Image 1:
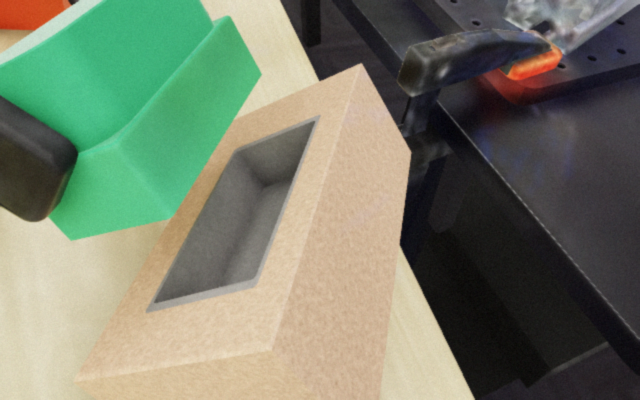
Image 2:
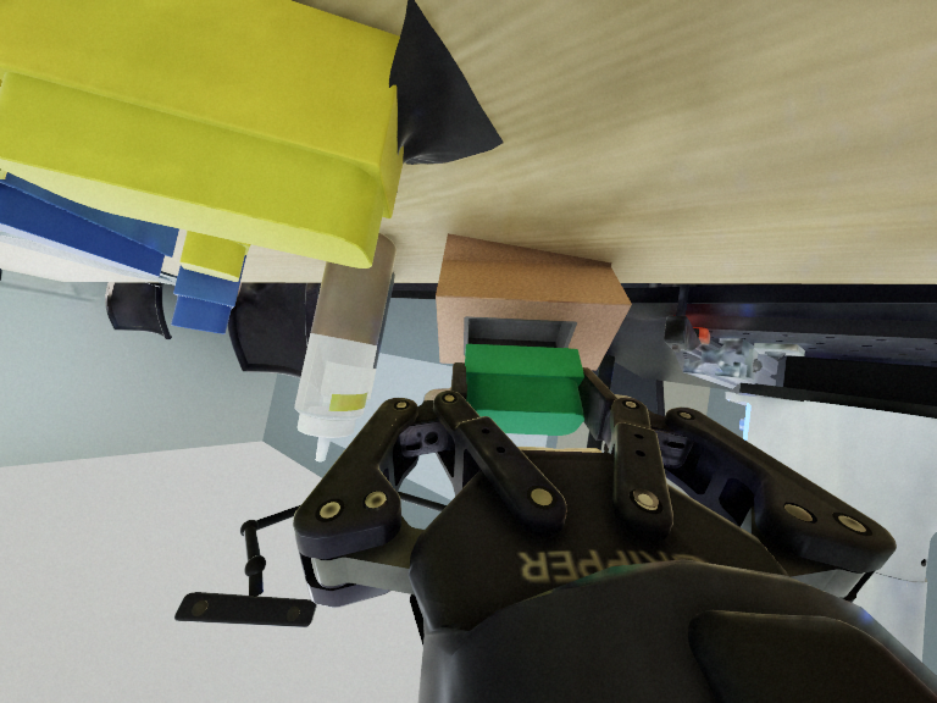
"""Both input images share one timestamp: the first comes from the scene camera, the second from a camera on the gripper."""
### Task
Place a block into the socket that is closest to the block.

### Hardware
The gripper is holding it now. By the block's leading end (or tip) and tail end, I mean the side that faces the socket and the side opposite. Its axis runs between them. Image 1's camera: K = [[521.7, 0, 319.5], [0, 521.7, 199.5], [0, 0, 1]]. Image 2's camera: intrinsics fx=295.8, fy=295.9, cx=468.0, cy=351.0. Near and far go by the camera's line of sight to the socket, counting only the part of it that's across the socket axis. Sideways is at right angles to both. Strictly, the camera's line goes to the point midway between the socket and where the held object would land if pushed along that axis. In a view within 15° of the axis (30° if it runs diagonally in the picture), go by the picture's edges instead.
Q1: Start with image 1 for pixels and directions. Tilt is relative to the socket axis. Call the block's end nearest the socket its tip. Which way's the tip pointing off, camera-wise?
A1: Away from the camera.

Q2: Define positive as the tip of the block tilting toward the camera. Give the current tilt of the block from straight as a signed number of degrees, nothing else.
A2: -3

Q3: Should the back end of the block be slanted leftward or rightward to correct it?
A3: It should be slanted leftward.

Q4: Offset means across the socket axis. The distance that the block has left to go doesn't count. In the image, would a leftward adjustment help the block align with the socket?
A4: No

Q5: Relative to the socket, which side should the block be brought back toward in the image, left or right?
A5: Right

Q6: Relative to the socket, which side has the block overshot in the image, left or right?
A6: Left
